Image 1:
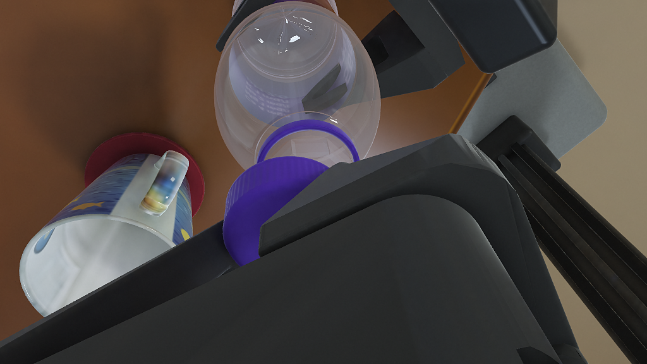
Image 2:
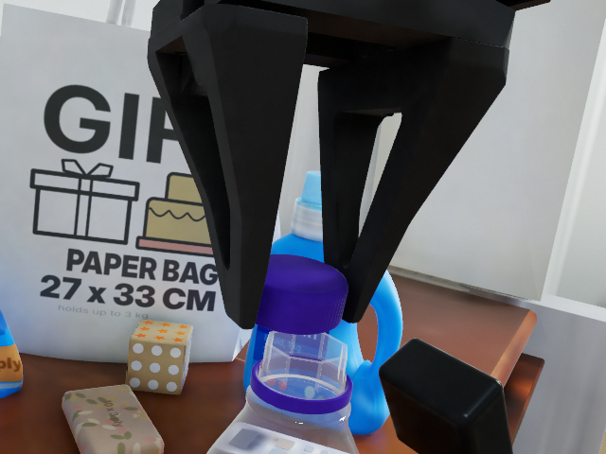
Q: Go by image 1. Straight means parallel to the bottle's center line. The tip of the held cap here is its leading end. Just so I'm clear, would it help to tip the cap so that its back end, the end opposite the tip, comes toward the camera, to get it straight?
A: Yes
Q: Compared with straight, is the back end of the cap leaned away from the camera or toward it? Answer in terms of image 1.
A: Away from the camera
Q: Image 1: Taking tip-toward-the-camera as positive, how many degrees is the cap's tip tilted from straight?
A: 7 degrees
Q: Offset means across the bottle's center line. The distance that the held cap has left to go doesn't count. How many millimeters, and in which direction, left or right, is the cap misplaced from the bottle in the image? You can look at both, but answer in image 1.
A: 6.3 mm, left
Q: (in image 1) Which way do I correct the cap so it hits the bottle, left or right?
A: right
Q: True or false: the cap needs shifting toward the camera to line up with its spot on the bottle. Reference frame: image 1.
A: False
